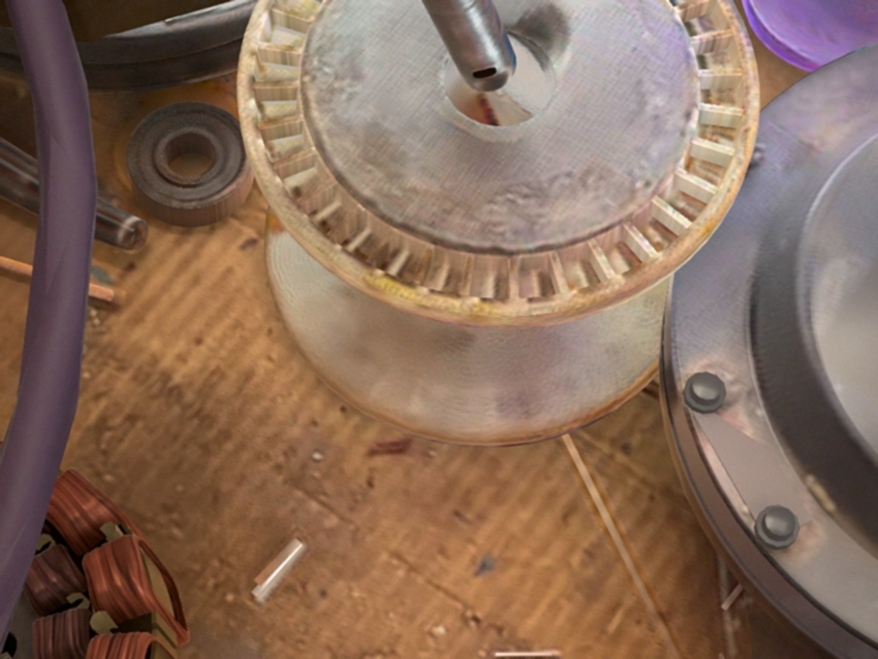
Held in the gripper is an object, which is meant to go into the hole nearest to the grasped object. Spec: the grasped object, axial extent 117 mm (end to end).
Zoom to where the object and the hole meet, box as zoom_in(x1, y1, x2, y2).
zoom_in(380, 0, 600, 220)
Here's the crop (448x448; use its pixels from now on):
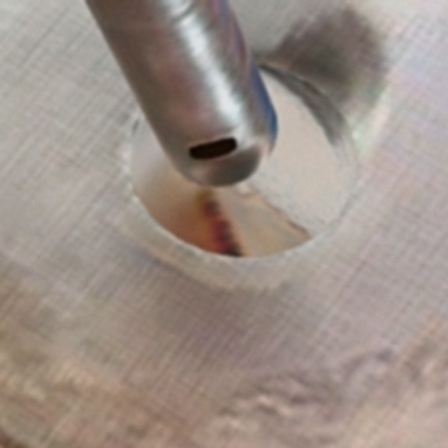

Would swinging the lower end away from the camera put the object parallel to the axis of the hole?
no

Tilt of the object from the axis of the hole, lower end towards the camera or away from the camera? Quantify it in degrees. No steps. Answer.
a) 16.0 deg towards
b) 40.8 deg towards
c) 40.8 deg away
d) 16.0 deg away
d

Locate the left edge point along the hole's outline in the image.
[127, 149]

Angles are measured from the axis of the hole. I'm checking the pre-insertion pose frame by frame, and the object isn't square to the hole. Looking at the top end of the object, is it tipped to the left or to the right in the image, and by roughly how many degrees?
To the left, about 9.9°

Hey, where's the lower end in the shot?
[219, 131]

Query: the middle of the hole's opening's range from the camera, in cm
44.0 cm

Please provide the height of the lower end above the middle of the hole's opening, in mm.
5.5 mm

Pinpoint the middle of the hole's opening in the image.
[242, 159]

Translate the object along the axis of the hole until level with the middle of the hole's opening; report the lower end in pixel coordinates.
[217, 157]

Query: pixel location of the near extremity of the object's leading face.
[217, 188]

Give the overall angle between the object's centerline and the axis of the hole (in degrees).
18.7 deg
